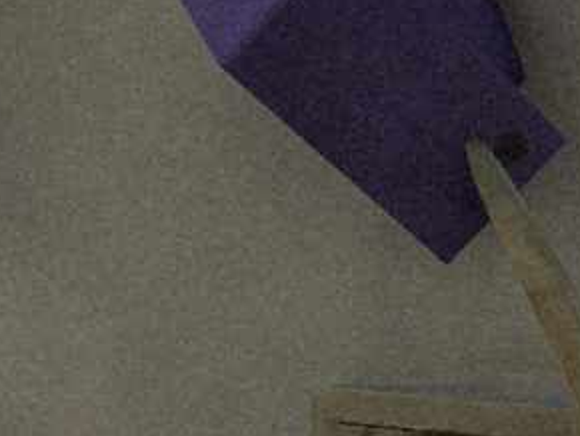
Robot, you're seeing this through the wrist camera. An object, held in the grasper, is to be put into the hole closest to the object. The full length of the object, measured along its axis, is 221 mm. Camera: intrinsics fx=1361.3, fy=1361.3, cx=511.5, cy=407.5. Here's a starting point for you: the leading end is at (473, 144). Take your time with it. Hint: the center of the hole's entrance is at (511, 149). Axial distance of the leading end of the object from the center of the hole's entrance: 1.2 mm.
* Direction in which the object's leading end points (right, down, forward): [-0.17, -0.45, 0.88]
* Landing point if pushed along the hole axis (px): (470, 141)
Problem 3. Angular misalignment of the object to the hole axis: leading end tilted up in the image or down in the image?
Down
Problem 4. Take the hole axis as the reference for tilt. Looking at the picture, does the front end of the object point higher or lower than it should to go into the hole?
lower
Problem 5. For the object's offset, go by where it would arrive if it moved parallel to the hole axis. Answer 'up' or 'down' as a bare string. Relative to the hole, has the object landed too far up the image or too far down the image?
up
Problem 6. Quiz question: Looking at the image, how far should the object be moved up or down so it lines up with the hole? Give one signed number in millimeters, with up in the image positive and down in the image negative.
-1.9 mm
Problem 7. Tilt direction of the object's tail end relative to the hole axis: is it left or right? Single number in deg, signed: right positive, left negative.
-10
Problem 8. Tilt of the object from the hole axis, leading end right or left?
Right
